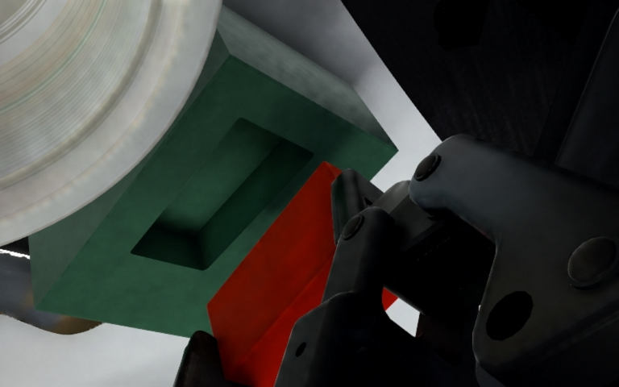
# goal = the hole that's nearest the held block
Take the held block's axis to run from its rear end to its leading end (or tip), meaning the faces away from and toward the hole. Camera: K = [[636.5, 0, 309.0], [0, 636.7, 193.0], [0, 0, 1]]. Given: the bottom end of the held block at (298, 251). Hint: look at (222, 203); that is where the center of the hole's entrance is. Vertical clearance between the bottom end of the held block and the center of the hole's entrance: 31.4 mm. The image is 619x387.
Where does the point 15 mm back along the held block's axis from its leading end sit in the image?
(314, 285)
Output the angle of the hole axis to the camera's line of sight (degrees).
46
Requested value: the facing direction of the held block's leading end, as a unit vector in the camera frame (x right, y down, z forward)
[-0.30, -0.57, 0.77]
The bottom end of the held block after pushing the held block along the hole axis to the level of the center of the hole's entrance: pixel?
(266, 182)
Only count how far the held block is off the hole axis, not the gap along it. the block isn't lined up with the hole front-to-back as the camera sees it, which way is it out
forward, toward the camera
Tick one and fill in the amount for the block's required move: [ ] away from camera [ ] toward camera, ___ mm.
Away from camera, 1 mm
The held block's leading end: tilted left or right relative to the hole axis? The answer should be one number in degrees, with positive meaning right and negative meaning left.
1
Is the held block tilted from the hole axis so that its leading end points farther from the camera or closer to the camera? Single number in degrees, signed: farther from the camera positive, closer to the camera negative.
8
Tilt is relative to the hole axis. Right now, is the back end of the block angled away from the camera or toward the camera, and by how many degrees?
Toward the camera, 8 degrees
